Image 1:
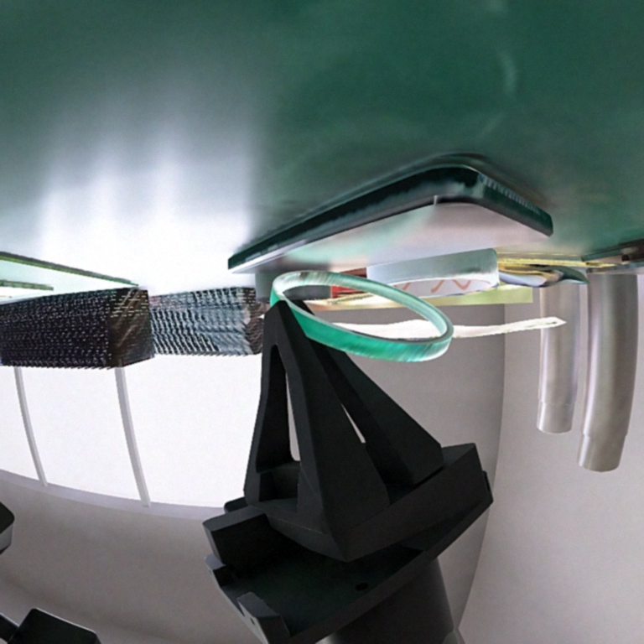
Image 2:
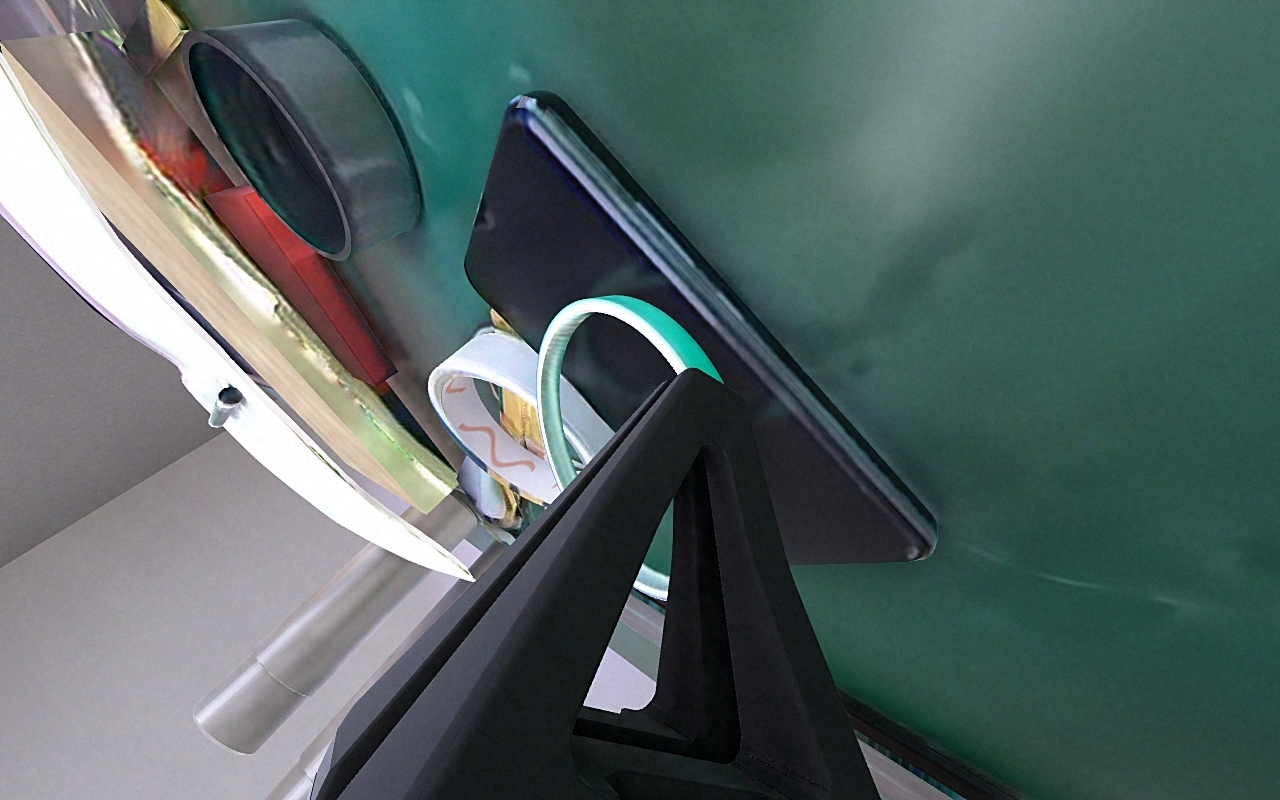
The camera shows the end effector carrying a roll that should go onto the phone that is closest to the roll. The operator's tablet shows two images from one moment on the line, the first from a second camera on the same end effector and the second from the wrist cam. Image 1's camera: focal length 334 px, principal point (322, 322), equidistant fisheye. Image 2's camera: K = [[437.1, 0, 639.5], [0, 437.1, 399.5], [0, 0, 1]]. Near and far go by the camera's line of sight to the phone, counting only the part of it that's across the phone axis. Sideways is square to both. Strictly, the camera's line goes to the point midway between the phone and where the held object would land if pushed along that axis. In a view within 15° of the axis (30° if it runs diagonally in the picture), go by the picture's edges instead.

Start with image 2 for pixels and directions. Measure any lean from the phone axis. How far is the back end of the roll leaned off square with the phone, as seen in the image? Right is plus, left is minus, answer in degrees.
-24°

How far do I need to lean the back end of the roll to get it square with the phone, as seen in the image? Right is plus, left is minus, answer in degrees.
24°

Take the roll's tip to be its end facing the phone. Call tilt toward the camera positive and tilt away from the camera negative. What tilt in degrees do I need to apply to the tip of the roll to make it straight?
+7°

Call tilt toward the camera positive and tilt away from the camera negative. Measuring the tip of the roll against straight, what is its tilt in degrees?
-7°

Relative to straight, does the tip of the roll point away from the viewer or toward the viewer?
away

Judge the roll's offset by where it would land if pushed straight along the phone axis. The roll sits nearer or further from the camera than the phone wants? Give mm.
Further, 1.0 mm.

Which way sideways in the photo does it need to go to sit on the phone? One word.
left

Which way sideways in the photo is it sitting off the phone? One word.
right
